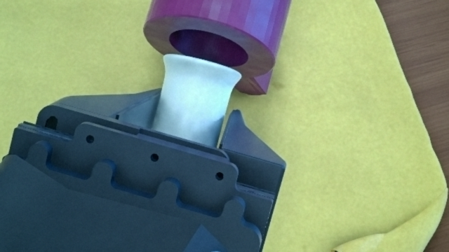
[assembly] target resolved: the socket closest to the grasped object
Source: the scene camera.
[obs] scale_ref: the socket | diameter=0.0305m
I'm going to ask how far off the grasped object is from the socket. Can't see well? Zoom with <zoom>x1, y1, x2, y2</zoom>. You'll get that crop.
<zoom>110, 0, 290, 180</zoom>
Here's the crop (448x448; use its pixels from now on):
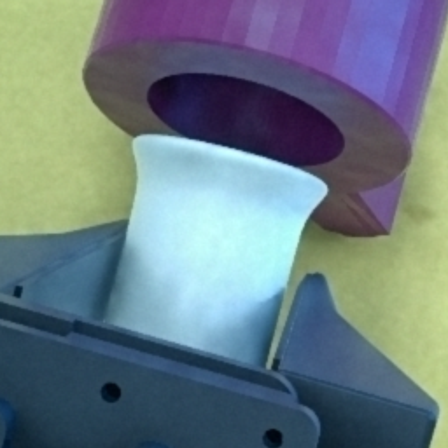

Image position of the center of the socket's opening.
(245, 121)

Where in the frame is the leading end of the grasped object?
(232, 159)

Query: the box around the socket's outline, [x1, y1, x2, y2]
[146, 73, 344, 166]

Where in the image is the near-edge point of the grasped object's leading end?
(236, 148)

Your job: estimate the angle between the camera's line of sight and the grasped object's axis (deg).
83°

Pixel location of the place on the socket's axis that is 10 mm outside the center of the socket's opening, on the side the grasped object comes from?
(228, 181)

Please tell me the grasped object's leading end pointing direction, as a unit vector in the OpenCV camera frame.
[0.24, -0.97, 0.07]

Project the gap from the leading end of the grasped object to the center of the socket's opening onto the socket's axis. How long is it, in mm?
6.4 mm

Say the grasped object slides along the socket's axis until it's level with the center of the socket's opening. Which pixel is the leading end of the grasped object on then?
(243, 121)

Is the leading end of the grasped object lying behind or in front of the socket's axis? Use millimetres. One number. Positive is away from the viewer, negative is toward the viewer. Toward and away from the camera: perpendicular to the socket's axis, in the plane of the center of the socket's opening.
0.4

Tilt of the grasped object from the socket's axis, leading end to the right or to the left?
left

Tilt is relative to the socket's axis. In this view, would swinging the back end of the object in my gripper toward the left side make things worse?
No

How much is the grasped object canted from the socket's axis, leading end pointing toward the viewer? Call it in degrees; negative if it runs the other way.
15

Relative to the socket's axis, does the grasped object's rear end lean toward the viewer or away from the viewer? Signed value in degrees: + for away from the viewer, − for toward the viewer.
15

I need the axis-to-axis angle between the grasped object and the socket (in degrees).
15°
